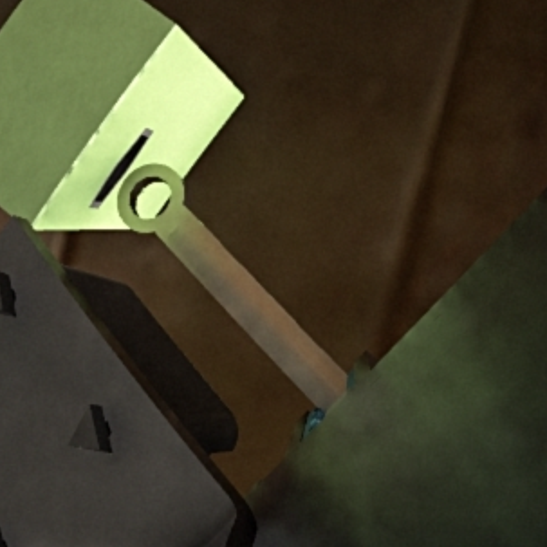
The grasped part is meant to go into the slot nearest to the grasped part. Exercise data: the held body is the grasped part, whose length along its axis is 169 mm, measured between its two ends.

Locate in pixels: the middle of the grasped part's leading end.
(132, 177)

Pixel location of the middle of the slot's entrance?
(121, 169)

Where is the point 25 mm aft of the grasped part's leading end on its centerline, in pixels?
(197, 248)

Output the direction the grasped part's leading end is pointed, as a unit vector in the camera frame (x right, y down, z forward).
[-0.69, -0.69, 0.21]

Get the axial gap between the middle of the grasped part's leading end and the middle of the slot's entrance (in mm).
3.5

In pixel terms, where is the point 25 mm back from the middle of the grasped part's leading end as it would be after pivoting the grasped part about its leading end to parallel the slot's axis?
(214, 241)

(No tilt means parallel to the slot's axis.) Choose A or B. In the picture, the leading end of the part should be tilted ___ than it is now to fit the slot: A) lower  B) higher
A

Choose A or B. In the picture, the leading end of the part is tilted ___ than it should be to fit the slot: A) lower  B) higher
B

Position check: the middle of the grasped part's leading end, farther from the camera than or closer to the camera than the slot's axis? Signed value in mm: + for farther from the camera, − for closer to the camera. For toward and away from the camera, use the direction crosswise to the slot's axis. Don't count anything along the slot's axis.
-0.4

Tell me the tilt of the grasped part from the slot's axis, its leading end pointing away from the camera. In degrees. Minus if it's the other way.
15

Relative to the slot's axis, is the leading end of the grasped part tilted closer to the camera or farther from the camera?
Farther
